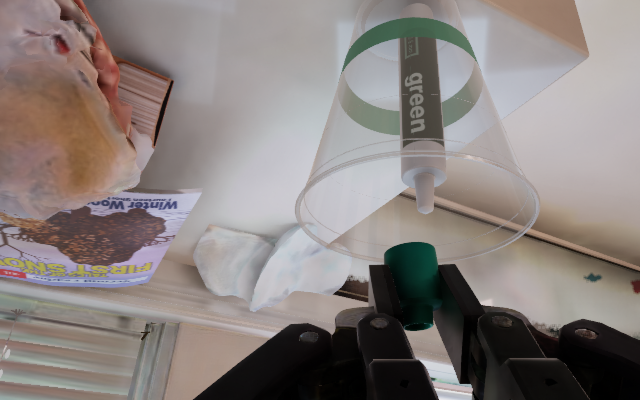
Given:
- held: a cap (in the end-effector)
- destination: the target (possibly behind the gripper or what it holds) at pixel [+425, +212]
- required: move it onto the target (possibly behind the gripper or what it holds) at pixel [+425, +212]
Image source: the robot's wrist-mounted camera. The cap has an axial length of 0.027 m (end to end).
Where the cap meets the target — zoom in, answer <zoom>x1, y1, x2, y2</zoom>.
<zoom>300, 200, 470, 370</zoom>
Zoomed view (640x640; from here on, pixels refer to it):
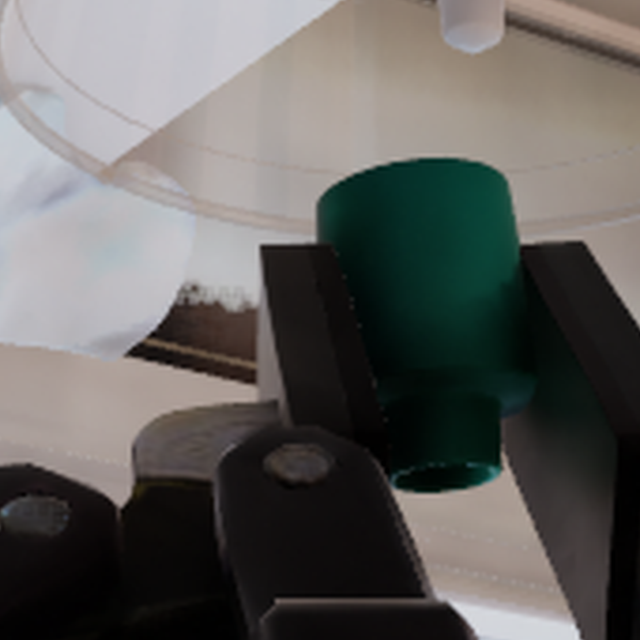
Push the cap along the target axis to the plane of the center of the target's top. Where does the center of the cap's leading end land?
(406, 28)
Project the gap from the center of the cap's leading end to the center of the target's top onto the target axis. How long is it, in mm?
17.8 mm
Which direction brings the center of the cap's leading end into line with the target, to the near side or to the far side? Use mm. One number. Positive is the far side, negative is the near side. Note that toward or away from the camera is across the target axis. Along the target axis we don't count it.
4.7
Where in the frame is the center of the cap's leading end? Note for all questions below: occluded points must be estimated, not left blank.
(410, 193)
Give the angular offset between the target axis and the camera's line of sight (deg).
62°
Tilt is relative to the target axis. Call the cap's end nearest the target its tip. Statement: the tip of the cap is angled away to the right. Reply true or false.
false
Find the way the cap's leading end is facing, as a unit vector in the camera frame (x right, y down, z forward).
[0.00, -0.86, 0.52]
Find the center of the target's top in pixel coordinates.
(473, 48)
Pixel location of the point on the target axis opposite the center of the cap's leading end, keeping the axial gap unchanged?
(481, 211)
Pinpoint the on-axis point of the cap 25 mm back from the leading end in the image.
(439, 453)
